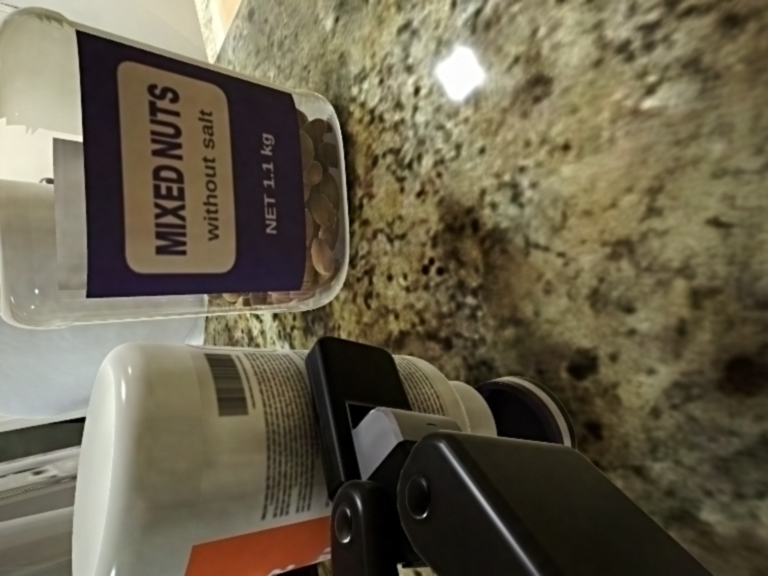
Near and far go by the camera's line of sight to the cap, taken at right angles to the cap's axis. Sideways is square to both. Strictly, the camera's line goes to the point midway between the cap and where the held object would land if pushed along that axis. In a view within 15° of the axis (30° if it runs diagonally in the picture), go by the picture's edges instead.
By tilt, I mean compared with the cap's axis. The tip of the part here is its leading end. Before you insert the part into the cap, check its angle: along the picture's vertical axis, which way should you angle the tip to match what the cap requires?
Up

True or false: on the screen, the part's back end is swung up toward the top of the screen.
True

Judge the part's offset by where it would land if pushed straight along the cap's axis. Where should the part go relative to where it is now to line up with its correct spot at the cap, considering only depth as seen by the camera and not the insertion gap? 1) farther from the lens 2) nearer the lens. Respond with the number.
2

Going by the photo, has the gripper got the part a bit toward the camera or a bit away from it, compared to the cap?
A bit away from the camera, 6.1 mm.

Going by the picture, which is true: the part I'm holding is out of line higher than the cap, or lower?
higher

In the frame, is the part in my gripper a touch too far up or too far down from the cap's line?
up
